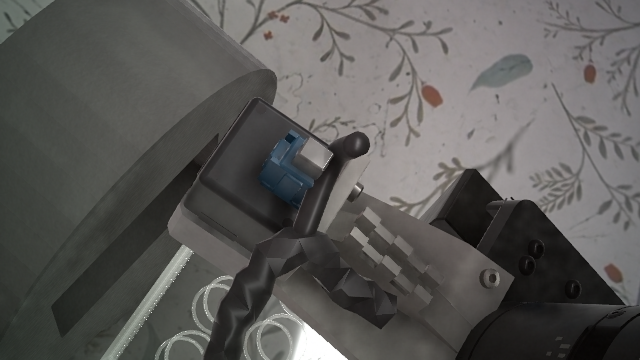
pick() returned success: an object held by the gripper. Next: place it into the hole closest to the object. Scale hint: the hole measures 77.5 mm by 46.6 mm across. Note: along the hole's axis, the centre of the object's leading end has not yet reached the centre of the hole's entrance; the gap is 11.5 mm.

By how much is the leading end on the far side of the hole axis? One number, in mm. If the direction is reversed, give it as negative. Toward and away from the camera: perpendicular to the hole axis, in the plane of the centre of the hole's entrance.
13.5

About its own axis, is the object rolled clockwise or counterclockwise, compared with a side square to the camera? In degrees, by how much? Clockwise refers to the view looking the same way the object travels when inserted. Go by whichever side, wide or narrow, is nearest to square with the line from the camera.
12.2 degrees clockwise

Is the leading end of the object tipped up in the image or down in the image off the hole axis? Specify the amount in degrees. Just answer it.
5.0 degrees down

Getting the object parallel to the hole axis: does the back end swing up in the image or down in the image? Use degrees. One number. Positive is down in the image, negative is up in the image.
5.0

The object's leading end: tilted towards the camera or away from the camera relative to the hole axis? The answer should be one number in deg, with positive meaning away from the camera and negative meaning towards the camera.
-13.1

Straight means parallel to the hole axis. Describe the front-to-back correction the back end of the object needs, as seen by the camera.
Leaning toward the camera
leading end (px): (163, 271)
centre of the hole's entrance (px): (138, 237)
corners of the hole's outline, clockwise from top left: (219, 131), (214, 178), (61, 339), (50, 306)
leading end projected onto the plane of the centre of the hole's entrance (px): (138, 249)
